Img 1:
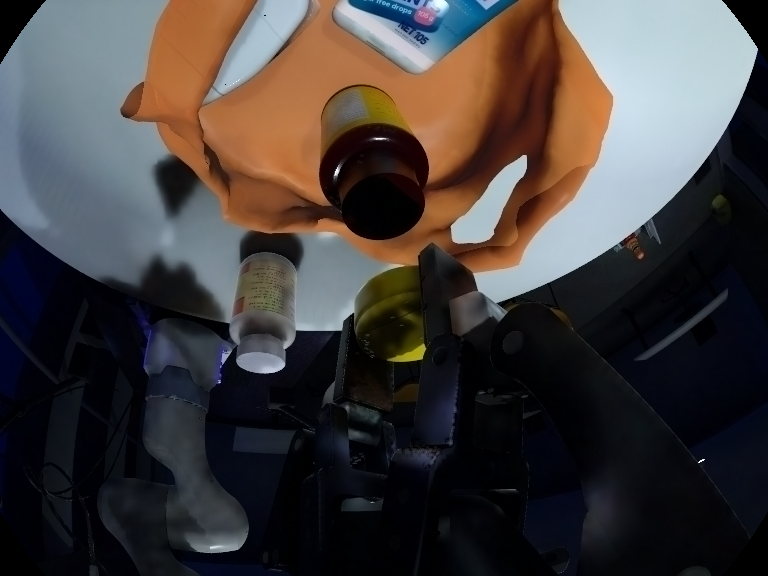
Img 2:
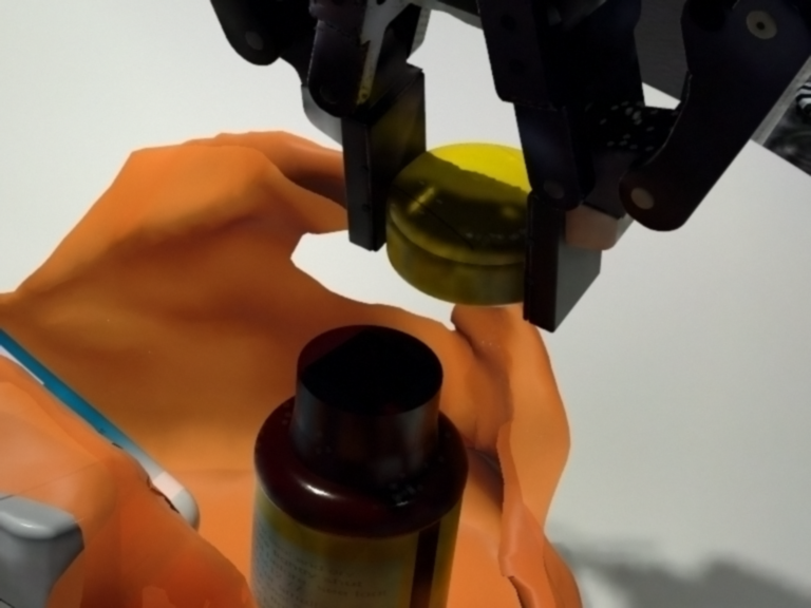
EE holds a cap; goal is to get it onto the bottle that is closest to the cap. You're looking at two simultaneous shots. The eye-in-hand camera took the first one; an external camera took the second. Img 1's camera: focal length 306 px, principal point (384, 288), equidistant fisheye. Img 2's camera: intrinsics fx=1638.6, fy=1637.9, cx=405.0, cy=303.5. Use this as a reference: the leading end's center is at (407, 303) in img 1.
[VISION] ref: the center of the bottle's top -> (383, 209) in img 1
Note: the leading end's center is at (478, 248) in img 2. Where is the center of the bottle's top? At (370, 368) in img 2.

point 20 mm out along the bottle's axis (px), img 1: (393, 244)
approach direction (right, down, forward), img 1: [-0.16, -0.78, 0.61]
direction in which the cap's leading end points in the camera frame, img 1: [-0.10, -0.75, 0.65]
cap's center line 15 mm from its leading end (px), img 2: (483, 192)
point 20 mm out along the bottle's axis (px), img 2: (377, 296)
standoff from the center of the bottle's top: 30.0 mm
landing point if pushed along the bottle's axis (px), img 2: (462, 357)
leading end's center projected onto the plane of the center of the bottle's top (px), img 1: (393, 247)
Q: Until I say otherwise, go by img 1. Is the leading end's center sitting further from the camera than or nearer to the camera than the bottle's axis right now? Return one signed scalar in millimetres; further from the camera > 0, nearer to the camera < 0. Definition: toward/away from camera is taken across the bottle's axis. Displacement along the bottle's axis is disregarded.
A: 21.9
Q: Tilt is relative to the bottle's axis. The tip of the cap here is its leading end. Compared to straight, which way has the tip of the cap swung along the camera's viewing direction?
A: Away from the camera
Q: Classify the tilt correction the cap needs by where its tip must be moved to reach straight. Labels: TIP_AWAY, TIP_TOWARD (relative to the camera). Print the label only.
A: TIP_TOWARD
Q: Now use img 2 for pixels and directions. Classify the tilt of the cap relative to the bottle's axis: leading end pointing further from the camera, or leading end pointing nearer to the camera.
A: further
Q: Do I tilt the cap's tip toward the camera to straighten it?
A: Yes.
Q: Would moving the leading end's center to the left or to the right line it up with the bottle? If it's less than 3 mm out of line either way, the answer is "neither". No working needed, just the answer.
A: left
